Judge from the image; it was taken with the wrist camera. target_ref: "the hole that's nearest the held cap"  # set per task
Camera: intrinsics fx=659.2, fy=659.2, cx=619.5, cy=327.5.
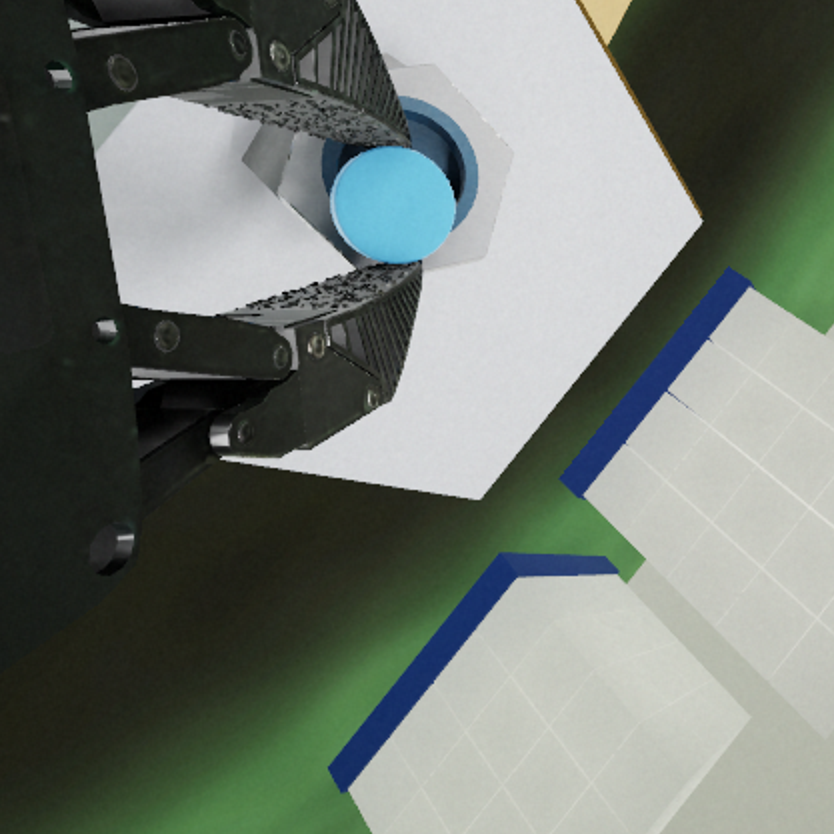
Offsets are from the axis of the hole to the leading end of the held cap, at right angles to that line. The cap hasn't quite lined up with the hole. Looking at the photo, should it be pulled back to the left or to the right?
It should be pulled back to the right.

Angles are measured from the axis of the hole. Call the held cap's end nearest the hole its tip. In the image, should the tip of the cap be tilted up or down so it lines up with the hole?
down

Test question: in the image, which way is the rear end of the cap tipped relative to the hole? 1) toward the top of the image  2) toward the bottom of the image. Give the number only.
2

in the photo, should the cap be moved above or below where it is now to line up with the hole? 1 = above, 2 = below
1

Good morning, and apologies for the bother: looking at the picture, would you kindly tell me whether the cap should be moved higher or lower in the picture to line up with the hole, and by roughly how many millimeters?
Higher, by 13.2 mm

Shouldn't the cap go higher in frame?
Yes
